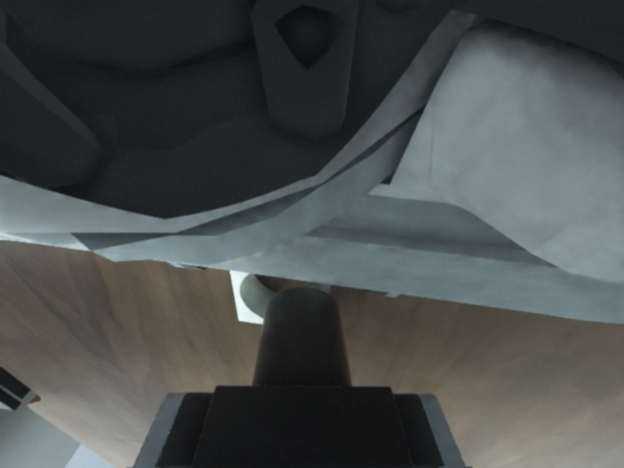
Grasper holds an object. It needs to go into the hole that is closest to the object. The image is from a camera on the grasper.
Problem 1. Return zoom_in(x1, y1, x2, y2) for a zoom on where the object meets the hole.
zoom_in(80, 138, 410, 468)
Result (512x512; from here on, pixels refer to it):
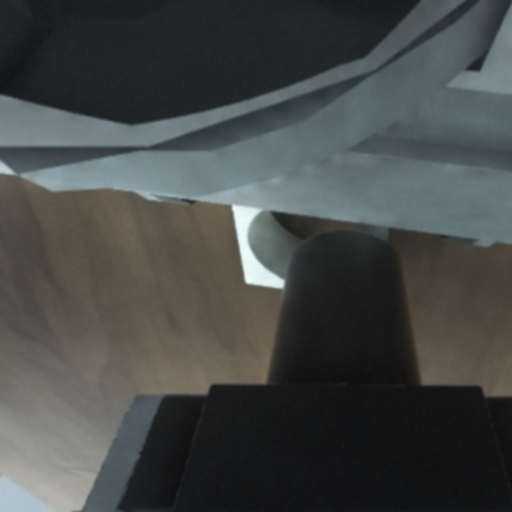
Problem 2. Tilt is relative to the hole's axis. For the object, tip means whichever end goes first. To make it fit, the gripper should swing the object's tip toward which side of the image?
Right
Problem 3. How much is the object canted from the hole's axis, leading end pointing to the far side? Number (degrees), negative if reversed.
9
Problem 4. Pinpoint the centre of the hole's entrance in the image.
[310, 249]
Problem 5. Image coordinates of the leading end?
[345, 274]
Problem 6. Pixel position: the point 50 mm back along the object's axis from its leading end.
[343, 464]
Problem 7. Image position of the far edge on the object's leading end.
[335, 313]
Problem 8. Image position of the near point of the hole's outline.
[318, 204]
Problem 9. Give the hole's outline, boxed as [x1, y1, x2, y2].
[247, 202, 373, 289]
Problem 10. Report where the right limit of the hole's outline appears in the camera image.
[372, 264]
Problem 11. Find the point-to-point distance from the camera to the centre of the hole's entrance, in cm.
13.6 cm
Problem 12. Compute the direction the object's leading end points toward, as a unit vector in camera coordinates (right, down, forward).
[-0.02, -0.49, 0.87]
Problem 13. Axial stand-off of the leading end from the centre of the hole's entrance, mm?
6.3 mm
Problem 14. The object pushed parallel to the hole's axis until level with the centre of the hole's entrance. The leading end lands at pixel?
[348, 257]
